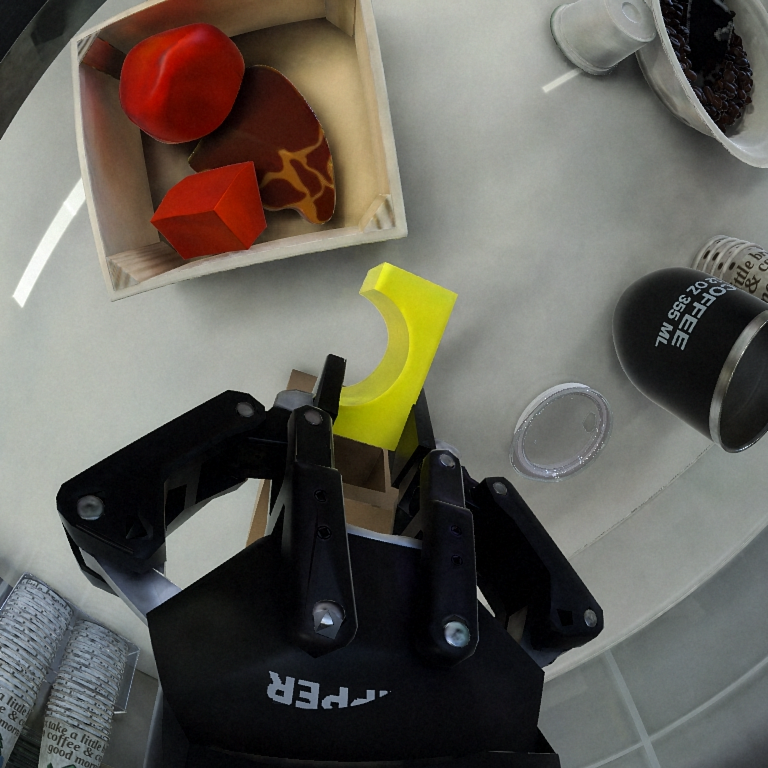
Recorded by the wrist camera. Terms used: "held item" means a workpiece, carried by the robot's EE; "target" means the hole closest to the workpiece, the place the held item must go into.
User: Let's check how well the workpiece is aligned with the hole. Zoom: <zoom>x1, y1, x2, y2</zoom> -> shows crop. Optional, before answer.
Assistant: <zoom>160, 190, 500, 530</zoom>
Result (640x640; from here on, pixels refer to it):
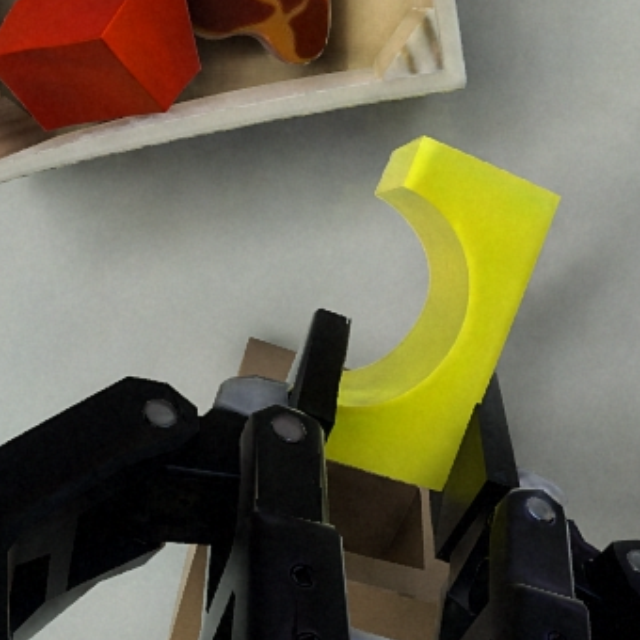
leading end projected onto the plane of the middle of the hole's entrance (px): [332, 531]

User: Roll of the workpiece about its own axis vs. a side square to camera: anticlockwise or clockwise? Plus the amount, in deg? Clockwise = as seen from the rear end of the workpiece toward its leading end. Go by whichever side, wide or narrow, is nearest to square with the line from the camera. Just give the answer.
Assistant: 14° anticlockwise
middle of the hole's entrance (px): [365, 510]
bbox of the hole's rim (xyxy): [301, 458, 424, 568]

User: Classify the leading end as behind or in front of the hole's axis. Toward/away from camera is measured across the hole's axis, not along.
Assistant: in front

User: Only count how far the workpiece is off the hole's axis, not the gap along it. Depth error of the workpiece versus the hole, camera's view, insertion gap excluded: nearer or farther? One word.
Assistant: nearer
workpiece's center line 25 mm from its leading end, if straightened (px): [412, 348]
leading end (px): [367, 451]

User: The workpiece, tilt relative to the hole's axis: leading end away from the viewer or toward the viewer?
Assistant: toward

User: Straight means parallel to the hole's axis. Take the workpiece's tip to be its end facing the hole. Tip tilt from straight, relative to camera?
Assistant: 17° toward the camera.
